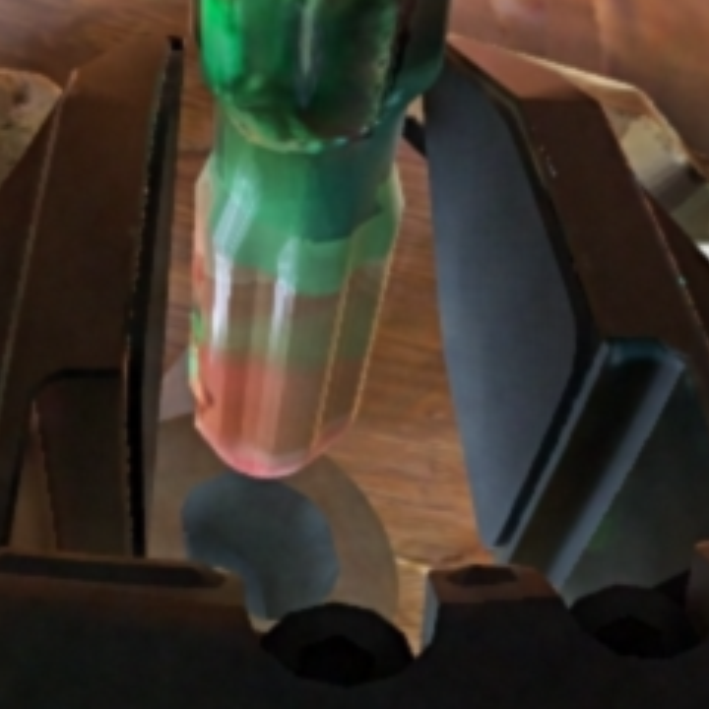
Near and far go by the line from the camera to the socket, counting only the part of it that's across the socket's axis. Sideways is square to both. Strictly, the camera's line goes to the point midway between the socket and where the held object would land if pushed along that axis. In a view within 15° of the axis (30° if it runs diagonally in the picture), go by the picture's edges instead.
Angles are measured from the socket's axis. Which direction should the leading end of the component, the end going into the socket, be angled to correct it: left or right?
left
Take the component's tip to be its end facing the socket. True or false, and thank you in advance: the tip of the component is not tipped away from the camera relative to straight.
False
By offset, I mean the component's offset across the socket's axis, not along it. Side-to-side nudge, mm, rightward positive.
10.8 mm
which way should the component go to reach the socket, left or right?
right
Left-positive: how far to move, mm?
-10.8 mm
